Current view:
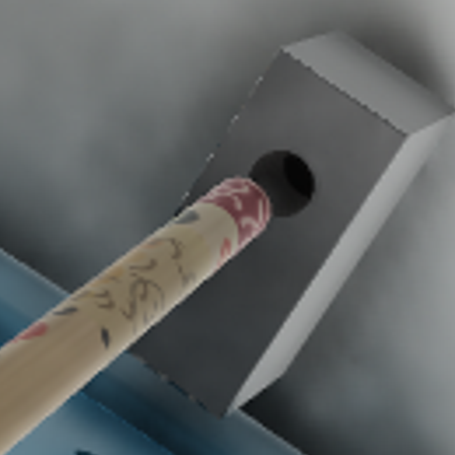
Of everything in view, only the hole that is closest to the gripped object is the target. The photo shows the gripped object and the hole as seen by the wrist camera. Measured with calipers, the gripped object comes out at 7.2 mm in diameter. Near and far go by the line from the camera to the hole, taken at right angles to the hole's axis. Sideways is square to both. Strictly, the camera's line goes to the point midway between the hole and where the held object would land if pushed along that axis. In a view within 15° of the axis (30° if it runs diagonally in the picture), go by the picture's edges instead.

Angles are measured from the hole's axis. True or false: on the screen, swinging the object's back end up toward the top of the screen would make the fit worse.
False
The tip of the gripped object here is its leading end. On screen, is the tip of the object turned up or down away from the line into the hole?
up
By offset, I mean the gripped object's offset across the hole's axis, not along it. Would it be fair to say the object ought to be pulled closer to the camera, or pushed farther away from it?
pushed
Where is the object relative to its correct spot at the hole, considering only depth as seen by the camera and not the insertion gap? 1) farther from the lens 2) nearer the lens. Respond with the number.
2
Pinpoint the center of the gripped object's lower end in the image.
(242, 206)
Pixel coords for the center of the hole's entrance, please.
(281, 183)
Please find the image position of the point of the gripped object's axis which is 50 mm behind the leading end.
(114, 309)
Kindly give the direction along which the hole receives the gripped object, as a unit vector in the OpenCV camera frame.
[0.41, -0.08, 0.91]
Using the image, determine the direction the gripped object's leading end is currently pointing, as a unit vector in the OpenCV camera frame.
[0.38, -0.14, 0.92]
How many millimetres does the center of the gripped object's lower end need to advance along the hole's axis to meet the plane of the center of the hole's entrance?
23 mm
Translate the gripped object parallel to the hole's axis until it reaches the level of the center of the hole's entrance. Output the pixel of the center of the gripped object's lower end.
(295, 180)
